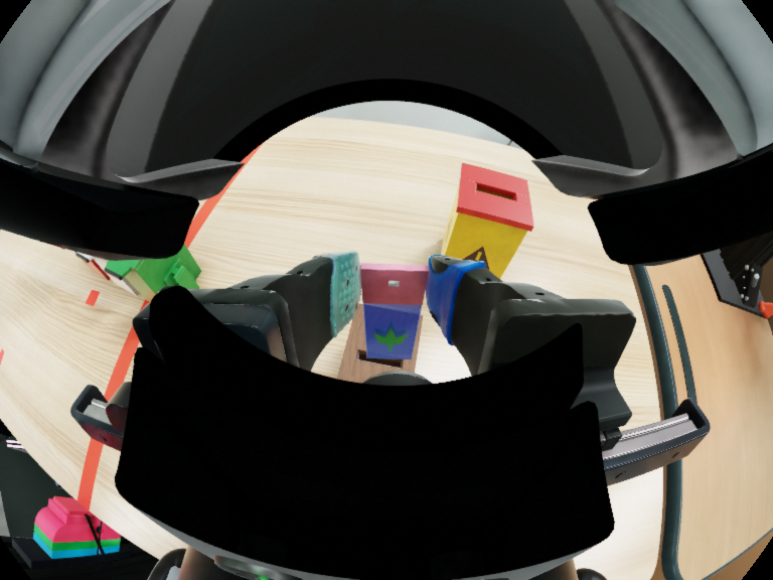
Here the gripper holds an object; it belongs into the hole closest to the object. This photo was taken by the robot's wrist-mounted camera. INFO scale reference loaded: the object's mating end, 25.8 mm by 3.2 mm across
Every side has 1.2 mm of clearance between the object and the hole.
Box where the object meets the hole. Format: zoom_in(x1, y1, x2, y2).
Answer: zoom_in(320, 260, 490, 430)
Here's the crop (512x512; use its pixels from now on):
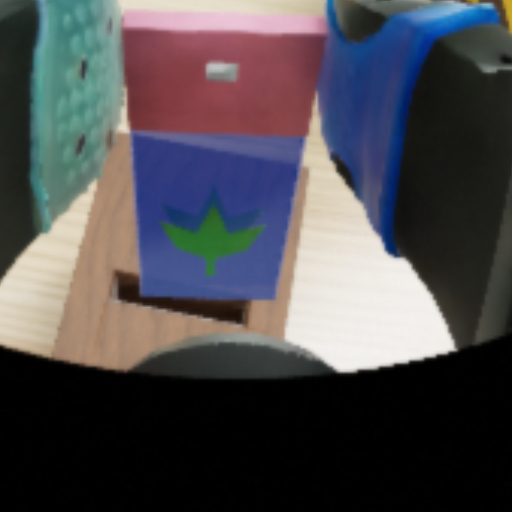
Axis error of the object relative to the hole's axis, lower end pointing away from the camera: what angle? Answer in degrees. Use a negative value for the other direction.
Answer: -6
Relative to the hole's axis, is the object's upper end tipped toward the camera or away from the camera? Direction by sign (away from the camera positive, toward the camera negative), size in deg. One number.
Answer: 6
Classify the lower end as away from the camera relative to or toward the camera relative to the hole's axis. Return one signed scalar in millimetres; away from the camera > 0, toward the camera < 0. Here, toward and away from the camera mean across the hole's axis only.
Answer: -3.4
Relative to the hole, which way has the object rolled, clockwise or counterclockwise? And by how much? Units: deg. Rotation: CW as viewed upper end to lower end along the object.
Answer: Counterclockwise, 9 degrees
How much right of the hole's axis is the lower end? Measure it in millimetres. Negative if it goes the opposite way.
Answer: 5.6
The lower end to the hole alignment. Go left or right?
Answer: Left
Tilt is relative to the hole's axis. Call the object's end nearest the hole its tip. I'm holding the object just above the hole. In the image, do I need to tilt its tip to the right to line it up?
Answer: No
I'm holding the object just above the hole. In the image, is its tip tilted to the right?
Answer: Yes
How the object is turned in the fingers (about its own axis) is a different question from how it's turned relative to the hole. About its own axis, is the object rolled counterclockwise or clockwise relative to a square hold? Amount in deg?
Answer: 0 degrees
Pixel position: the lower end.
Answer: [208, 291]
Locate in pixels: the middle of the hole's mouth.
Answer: [179, 299]
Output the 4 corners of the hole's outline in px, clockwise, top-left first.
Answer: [114, 271], [250, 298], [245, 326], [107, 299]
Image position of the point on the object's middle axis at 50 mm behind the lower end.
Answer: [217, 140]
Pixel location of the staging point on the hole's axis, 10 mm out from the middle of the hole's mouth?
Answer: [181, 282]
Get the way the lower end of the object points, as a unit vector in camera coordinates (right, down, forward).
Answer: [-0.02, 0.62, 0.78]
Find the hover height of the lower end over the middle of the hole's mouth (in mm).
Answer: 15.8 mm
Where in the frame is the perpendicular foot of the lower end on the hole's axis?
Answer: [182, 271]
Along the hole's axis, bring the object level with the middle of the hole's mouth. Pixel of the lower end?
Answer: [203, 318]
